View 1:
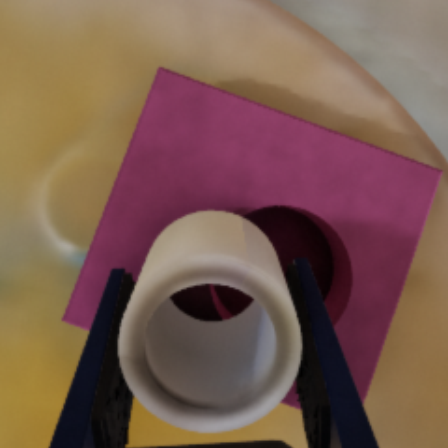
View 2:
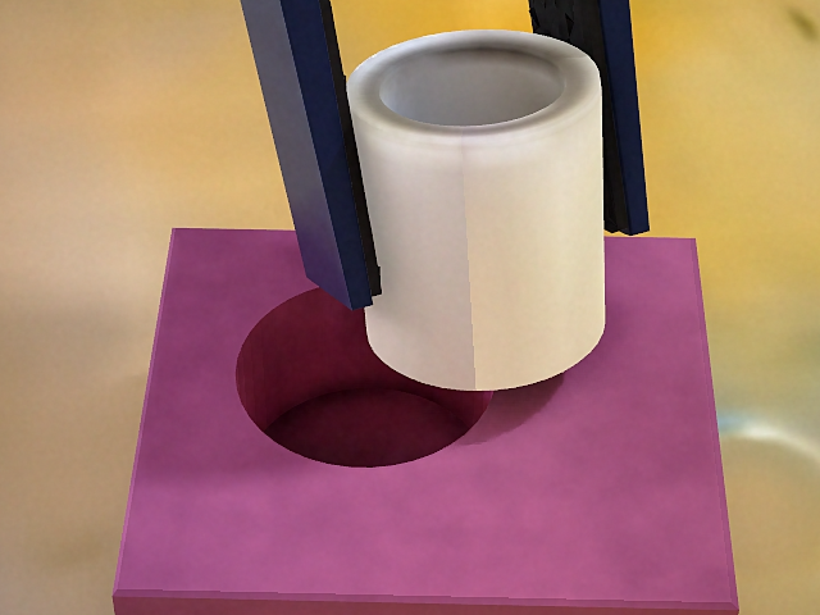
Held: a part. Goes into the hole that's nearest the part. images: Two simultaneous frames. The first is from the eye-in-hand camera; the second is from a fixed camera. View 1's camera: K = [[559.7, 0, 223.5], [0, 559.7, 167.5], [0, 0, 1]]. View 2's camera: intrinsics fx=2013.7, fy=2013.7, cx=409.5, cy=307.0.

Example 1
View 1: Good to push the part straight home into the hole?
Not yet. Tilt the part's back end 13 degrees up in the image, pivoting on its leading end. Move the part 22.0 mm right. Then push it straight in.
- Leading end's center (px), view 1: [212, 275]
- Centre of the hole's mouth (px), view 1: [281, 276]
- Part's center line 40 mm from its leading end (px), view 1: [210, 333]
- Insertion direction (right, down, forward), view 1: [-0.01, 0.07, 1.00]
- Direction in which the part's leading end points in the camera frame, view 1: [-0.01, -0.16, 0.99]
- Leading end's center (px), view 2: [485, 326]
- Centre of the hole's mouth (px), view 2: [365, 369]
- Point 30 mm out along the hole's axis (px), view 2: [364, 243]
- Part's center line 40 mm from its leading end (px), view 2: [474, 123]
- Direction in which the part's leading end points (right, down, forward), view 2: [0.07, 0.85, 0.52]
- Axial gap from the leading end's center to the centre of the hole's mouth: 4.8 mm
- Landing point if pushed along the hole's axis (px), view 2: [484, 345]
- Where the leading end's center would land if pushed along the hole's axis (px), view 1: [212, 273]
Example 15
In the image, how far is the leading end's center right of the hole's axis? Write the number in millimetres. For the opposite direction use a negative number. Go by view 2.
21.1
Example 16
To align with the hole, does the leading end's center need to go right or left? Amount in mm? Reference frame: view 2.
Left, 21.1 mm
